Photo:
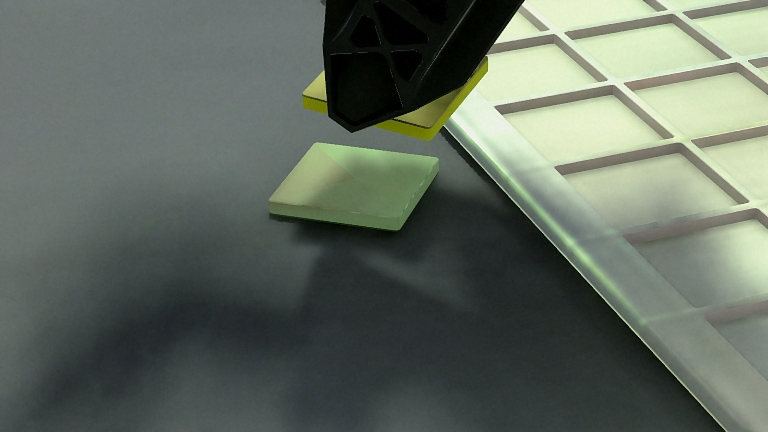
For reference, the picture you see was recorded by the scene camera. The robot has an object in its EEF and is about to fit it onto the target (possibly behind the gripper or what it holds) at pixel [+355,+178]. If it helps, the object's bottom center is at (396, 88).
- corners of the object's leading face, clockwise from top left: (365, 39), (489, 70), (430, 142), (301, 108)
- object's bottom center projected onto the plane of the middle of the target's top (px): (398, 186)
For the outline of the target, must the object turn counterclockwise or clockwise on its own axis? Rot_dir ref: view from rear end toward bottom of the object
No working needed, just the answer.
counterclockwise
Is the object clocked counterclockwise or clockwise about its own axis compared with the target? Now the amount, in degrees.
8° clockwise
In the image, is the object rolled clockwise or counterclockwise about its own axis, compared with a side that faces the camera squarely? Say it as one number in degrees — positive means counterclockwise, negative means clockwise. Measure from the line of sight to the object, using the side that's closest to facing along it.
-27
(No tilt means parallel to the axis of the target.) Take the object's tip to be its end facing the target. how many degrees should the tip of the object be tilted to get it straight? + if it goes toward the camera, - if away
+9°
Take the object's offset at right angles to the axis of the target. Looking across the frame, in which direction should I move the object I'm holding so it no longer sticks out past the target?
To the left.
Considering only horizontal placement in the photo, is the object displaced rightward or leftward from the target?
It's displaced rightward.
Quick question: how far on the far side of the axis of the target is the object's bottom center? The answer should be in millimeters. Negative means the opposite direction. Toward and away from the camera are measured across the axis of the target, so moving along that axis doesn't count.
-3.9
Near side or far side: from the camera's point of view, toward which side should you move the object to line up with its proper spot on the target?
Far side
